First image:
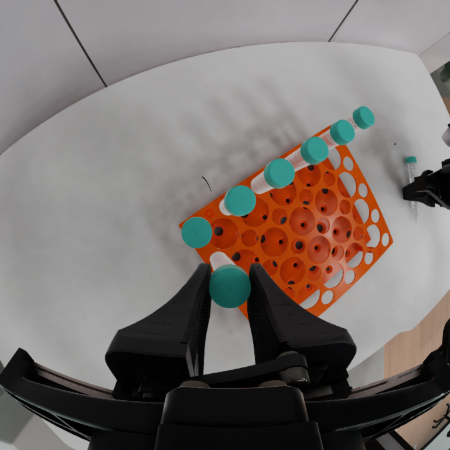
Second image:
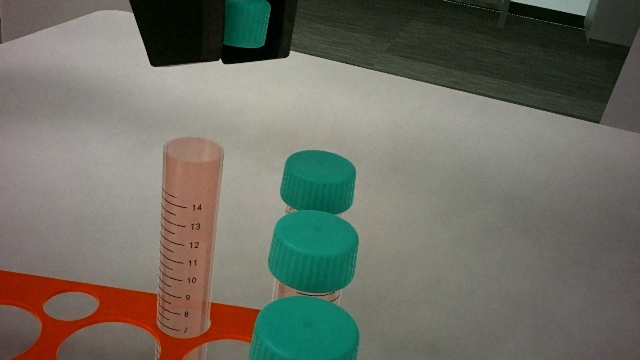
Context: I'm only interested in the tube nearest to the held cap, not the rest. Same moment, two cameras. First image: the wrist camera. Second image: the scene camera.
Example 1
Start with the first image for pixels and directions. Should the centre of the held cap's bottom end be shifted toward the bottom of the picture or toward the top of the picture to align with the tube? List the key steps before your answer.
Leading end at (229, 284), tube at (228, 275)
Gap along the axis ≈ 33.4 mm
Pushed straight on, it lands at (222, 270)
Its miss has a component of 5.4 px toward the top of the picture
Scale that way ≈ 1.45 px/mm
Offset = 5.4 / 1.45 = 3.7 mm
=> Down
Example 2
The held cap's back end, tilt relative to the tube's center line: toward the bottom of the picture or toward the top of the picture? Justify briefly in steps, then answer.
Leading end at (229, 284)
10 mm back along its center line: (230, 288)
If it were straight, that would be at (232, 289)
The difference has a component of 1.2 px toward the top of the picture
At about 1.97 px/mm, that's 1.2 / 1.97 = 0.6 mm
Its back end leans asin(0.6 / 10) = 3° that way, so its leading end points toward the bottom of the picture
=> Up
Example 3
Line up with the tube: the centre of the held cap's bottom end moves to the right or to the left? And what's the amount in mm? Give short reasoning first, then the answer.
Leading end at (229, 284), tube at (228, 275)
Gap along the axis ≈ 33.4 mm
Pushed straight on, it lands at (222, 270)
Its miss has a component of 6.2 px to the left
Scale that way ≈ 1.49 px/mm
Offset = 6.2 / 1.49 = 4.2 mm
=> 4.2 mm right
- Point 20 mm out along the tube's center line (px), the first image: (233, 283)
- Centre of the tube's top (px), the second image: (194, 148)
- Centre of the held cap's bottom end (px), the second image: (224, 34)
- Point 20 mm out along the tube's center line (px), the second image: (199, 81)
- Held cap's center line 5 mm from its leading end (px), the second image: (228, 15)
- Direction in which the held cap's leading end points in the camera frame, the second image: [-0.26, 0.89, 0.38]
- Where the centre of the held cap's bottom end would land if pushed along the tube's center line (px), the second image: (214, 150)
